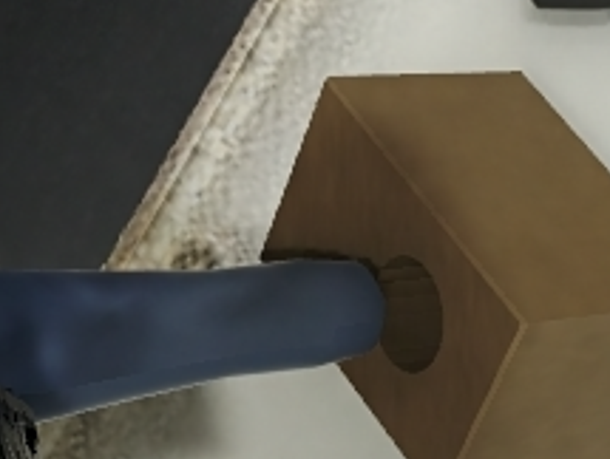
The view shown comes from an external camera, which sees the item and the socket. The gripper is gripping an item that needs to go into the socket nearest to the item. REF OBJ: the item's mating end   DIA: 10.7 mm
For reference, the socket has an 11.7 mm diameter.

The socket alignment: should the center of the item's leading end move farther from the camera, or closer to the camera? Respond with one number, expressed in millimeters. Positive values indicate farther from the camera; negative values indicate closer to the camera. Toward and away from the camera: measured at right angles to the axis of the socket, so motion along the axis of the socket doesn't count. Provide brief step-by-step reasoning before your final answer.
Leading end at (373, 305), socket at (407, 314)
Gap along the axis ≈ 2.0 mm
Pushed straight in, it lands at (389, 304)
Its miss has a component of 16.7 px farther from the camera
Scale that way ≈ 5.85 px/mm
Offset = 16.7 / 5.85 = 2.9 mm
So: -2.9
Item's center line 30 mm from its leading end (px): (97, 338)
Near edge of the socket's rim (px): (443, 310)
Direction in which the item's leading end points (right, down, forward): [0.76, -0.14, 0.63]
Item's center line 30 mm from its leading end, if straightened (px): (103, 336)
